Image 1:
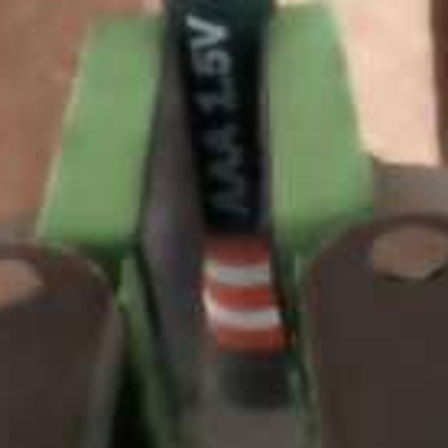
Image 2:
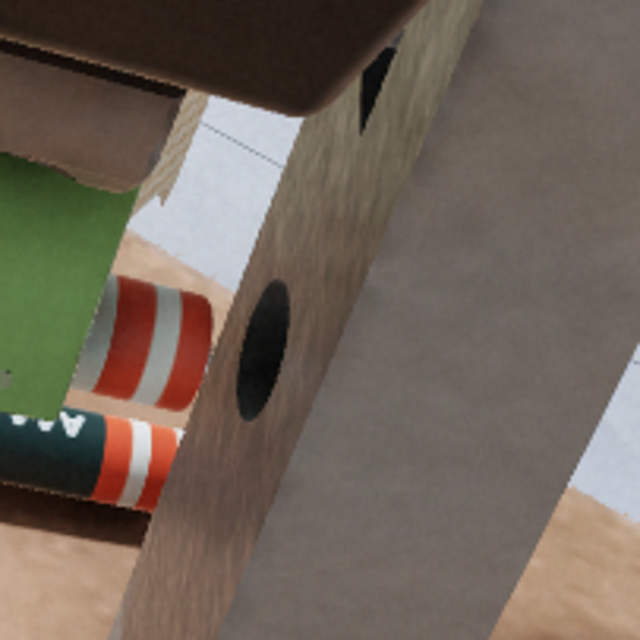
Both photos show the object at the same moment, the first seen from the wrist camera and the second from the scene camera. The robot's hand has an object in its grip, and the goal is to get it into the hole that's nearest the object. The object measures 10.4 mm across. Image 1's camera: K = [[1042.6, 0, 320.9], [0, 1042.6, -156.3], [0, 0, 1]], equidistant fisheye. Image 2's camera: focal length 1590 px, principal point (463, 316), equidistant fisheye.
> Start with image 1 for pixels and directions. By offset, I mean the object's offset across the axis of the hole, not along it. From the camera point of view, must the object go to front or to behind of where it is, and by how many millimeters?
To front, 2 mm

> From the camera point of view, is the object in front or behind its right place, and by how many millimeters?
Behind, 2 mm
